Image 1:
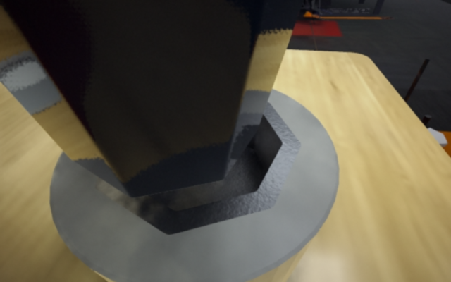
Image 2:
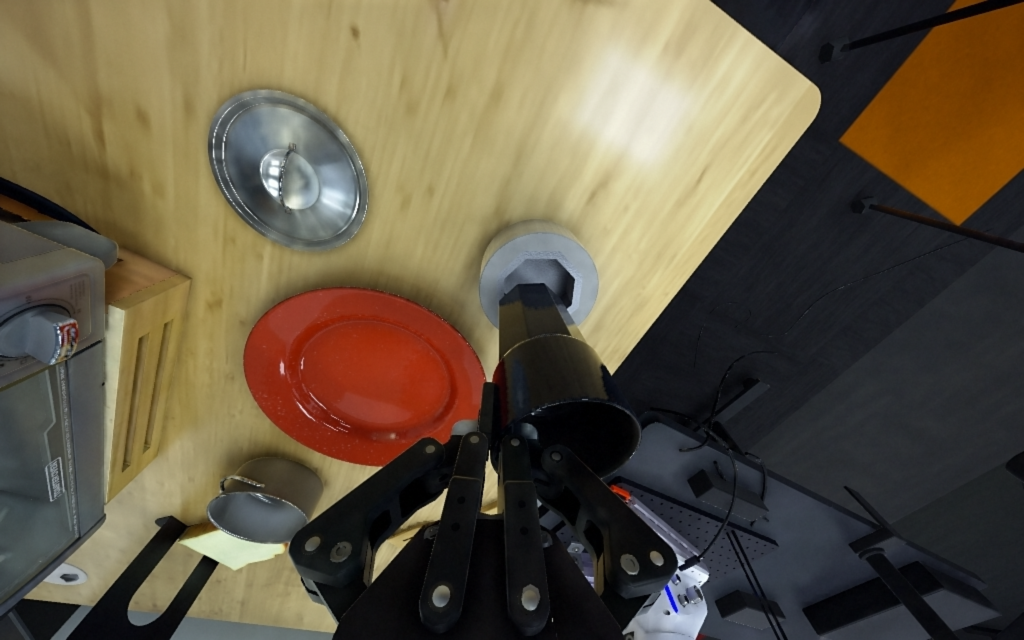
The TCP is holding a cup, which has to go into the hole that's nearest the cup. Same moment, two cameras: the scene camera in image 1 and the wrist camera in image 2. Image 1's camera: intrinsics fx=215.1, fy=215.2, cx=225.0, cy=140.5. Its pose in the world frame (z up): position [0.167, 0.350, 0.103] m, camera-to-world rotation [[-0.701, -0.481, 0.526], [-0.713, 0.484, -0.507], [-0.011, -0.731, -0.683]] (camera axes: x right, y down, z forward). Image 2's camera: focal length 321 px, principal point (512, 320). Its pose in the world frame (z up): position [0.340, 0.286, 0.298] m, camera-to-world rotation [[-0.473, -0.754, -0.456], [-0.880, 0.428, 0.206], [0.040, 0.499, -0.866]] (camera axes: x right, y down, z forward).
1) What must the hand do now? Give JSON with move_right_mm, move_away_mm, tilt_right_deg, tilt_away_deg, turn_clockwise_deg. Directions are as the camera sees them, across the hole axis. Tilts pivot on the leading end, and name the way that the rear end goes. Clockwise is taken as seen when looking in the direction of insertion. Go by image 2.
{"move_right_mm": 11.3, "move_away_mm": -5.9, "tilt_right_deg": -2, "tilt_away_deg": -6, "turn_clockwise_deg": 0}
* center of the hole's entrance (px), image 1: (199, 136)
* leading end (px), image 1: (169, 119)
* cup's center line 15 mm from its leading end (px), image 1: (162, 76)
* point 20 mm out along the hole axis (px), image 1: (194, 92)
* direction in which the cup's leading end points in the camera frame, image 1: [-0.07, 0.68, 0.73]
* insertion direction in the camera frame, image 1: [0.01, 0.73, 0.68]
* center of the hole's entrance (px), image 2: (538, 292)
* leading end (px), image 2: (529, 309)
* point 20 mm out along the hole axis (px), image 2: (541, 302)
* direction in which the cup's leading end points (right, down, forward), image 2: [-0.10, -0.57, 0.82]
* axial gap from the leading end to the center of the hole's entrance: 17 mm
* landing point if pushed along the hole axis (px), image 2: (527, 301)
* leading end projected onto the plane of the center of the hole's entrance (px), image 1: (177, 156)
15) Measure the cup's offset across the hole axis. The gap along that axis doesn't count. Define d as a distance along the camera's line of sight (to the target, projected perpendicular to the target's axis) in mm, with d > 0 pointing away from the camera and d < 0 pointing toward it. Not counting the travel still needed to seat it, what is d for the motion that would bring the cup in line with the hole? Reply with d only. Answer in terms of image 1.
9
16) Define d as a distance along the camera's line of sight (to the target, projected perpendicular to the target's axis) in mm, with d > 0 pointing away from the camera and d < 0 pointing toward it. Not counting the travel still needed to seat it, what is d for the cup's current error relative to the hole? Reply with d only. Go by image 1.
-9
